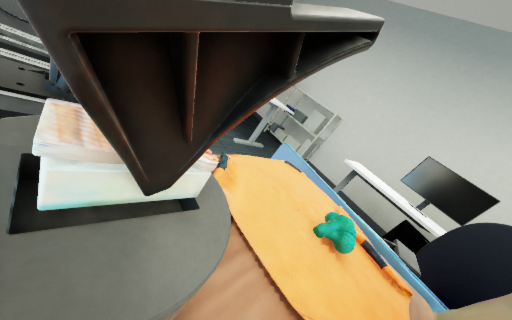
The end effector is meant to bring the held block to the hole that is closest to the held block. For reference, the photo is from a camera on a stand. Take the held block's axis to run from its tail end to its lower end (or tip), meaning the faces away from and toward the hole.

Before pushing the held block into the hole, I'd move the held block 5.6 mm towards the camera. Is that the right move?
Yes. It's already straight, so go ahead.

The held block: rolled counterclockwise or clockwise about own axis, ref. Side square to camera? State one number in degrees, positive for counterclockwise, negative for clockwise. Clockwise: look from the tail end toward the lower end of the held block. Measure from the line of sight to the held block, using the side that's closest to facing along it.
23

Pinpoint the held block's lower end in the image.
(131, 177)

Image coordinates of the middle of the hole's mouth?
(126, 185)

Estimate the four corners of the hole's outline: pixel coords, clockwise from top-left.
(21, 152), (178, 164), (200, 209), (5, 235)

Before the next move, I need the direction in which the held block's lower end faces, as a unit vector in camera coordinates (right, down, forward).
[-0.54, 0.75, 0.37]

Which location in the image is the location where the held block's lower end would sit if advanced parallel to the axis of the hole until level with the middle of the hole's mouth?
(131, 179)
